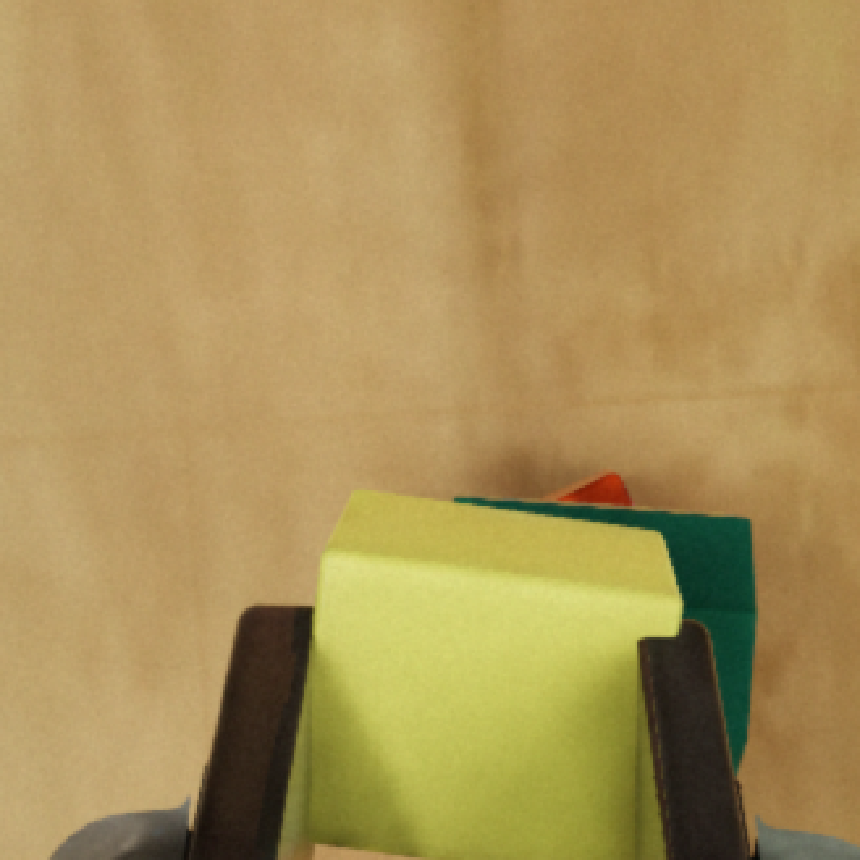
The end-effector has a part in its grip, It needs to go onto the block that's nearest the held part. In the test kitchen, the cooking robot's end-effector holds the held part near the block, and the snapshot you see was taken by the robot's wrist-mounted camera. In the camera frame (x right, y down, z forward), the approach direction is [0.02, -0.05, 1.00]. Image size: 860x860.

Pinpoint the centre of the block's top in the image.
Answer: [596, 667]

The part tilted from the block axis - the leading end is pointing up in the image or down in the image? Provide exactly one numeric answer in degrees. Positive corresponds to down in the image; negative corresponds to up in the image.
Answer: -2

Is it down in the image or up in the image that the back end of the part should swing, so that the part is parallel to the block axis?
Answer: up

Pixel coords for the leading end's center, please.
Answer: [488, 645]

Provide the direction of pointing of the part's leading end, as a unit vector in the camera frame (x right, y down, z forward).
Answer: [0.01, -0.08, 1.00]

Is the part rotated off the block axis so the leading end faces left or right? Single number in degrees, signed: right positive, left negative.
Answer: 0

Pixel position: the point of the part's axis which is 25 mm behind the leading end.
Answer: [488, 682]

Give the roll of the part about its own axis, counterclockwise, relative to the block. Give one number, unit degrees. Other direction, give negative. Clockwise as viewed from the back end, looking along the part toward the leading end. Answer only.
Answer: -3

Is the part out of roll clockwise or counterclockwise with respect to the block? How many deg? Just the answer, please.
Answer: clockwise, 3 deg

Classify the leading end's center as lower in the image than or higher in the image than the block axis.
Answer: higher

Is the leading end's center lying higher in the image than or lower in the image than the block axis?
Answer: higher

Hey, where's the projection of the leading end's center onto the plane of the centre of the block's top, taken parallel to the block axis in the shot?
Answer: [490, 626]

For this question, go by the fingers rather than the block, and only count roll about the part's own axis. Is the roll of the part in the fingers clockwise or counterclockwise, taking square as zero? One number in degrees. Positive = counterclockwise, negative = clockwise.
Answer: -7
